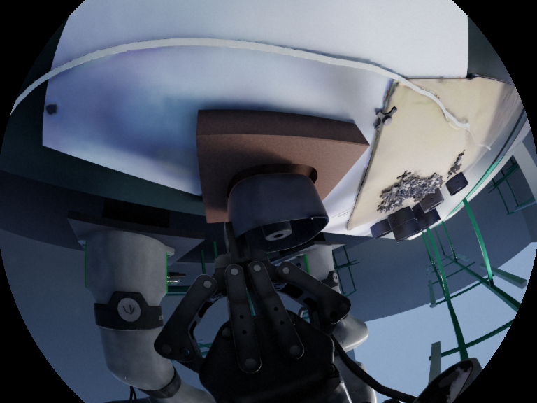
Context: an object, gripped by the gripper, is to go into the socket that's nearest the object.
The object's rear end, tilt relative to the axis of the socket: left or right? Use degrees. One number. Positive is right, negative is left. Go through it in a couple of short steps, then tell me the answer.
Leading end at (268, 197)
30 mm back along its center line: (275, 225)
If it were straight, that would be at (275, 225)
The difference has a component of 0.9 px right
At about 1.13 px/mm, that's 0.9 / 1.13 = 0.8 mm
Its rear end leans asin(0.8 / 30) = 2° that way, so its leading end points left
Final answer: 2

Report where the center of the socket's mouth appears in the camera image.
(271, 192)

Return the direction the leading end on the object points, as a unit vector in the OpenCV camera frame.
[-0.22, -0.85, 0.47]

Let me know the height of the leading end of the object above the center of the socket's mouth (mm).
4.1 mm

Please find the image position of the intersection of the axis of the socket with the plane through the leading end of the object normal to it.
(272, 196)

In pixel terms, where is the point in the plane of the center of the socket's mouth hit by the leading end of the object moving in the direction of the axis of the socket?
(267, 193)

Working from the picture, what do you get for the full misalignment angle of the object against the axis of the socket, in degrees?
2°
